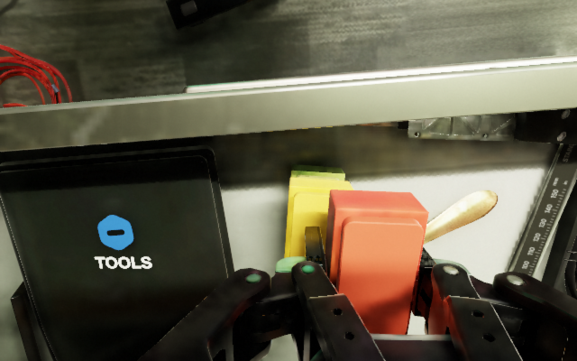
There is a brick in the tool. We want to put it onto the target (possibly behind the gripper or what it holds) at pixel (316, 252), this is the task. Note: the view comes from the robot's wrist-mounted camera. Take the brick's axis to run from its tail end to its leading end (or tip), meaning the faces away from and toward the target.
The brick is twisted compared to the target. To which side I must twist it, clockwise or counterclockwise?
Clockwise
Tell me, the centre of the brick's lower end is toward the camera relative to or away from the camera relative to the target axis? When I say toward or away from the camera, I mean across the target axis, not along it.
Toward
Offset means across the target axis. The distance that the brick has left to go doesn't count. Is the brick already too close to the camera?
Yes
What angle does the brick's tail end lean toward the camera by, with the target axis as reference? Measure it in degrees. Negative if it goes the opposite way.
-6
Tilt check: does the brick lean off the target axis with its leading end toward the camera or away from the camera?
Toward
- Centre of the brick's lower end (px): (362, 261)
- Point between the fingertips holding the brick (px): (354, 244)
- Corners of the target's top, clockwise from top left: (293, 192), (351, 197), (338, 307), (285, 303)
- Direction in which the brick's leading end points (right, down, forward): [0.02, -0.33, 0.95]
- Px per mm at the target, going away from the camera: 1.9
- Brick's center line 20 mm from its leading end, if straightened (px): (371, 286)
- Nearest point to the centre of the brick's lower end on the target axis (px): (319, 277)
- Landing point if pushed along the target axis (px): (353, 238)
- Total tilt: 6 deg
